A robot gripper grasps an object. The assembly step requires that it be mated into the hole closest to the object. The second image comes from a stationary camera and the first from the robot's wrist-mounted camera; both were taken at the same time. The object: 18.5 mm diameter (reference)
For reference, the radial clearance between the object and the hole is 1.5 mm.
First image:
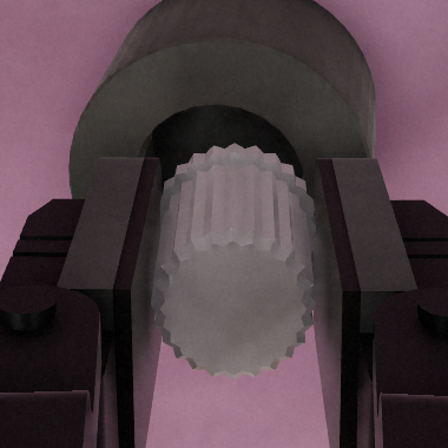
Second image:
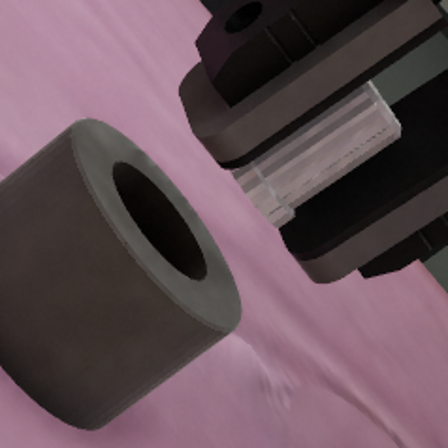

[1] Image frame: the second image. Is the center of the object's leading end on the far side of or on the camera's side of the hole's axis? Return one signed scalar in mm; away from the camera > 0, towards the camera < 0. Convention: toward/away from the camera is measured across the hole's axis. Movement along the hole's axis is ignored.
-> 3.4

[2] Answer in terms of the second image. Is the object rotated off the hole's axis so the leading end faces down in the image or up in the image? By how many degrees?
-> up, 3°

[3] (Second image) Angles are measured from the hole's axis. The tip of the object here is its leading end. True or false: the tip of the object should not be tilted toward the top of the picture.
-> True

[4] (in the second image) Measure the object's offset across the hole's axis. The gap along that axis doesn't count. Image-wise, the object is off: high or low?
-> Low

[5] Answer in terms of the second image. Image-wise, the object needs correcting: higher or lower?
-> Higher

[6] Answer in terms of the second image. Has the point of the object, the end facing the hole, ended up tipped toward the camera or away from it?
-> Toward the camera

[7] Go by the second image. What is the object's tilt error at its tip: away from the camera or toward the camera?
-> The tip is off by 6° toward the camera.

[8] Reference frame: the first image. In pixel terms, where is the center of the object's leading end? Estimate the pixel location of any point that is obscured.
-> (235,219)

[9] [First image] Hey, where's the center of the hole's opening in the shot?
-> (218,184)

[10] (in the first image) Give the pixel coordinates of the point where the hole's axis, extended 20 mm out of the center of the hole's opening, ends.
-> (196,260)

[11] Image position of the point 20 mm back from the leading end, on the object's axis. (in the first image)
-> (233,294)

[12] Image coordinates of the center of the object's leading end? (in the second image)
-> (242,175)

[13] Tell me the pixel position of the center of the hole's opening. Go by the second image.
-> (159,220)

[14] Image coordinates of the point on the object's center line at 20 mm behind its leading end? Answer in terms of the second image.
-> (353,99)

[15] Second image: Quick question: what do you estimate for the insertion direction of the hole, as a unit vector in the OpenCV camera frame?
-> [-0.74, 0.61, 0.27]

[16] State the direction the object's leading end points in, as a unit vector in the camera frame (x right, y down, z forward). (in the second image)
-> [-0.80, 0.57, 0.16]

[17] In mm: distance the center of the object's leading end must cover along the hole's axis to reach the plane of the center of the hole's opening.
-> 13.3 mm

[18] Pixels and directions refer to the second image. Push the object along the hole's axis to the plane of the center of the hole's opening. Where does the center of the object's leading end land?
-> (174,228)

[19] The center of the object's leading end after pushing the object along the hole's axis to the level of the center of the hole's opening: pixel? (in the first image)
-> (246,171)

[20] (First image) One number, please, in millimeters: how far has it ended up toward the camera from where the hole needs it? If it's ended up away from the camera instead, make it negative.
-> +2.8 mm
